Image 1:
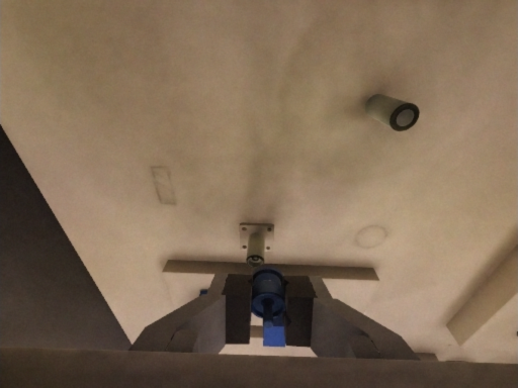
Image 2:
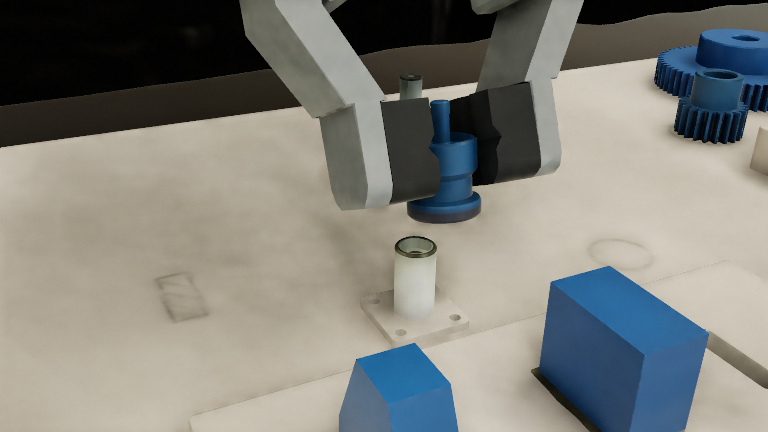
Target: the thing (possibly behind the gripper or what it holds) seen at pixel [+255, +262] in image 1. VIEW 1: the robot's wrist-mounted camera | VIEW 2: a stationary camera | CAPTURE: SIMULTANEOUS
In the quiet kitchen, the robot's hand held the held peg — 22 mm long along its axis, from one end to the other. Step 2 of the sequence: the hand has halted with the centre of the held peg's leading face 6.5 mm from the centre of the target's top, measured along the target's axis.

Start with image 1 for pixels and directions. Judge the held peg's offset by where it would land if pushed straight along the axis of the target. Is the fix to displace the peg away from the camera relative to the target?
No

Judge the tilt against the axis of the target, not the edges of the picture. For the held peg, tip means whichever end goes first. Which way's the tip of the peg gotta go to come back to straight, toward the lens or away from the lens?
Toward

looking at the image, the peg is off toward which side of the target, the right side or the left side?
the right side
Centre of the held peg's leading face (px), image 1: (267, 277)
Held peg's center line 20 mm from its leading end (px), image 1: (268, 319)
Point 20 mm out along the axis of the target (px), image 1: (252, 305)
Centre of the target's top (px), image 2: (415, 245)
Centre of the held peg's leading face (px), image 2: (444, 213)
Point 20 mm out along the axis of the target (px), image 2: (418, 151)
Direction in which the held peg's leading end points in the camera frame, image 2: [0.06, 0.96, 0.28]
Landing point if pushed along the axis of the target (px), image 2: (442, 242)
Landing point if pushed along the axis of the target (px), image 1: (267, 264)

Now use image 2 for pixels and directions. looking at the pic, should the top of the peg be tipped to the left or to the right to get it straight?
right
